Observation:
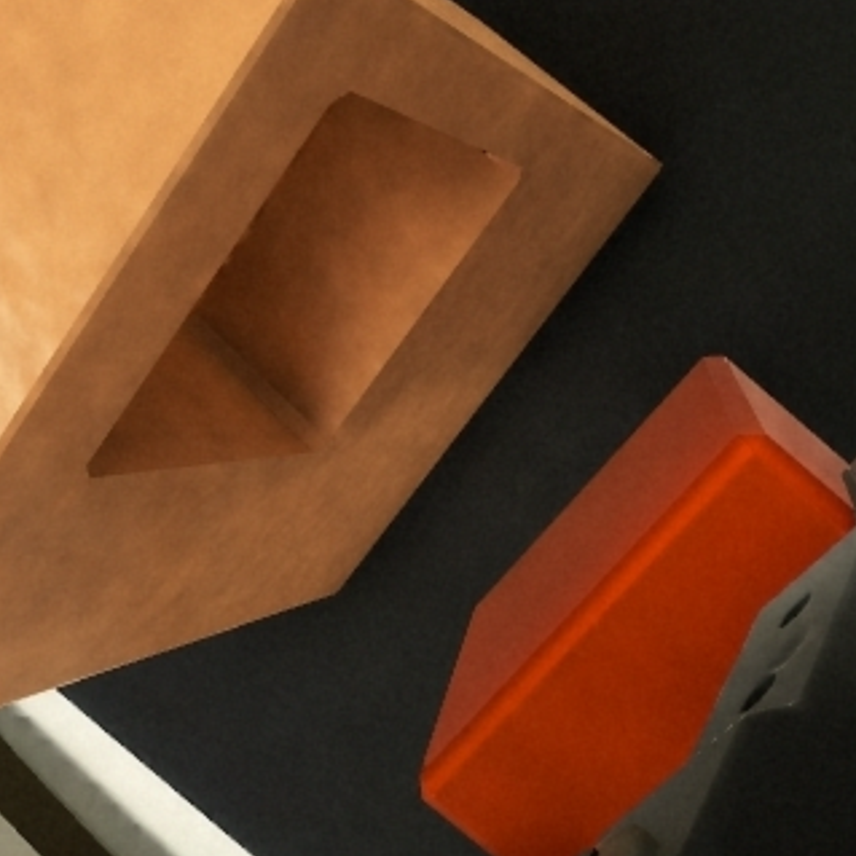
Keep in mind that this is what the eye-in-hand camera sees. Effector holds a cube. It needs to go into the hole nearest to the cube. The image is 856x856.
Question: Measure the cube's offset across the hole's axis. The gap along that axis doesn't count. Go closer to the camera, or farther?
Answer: Closer.
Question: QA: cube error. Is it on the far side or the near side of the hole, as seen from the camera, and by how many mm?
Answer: Far side, 2 mm
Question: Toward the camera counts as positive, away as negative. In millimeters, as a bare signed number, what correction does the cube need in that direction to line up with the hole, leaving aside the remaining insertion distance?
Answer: 2
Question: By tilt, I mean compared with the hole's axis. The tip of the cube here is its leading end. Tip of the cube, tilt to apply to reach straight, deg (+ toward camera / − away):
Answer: -19°
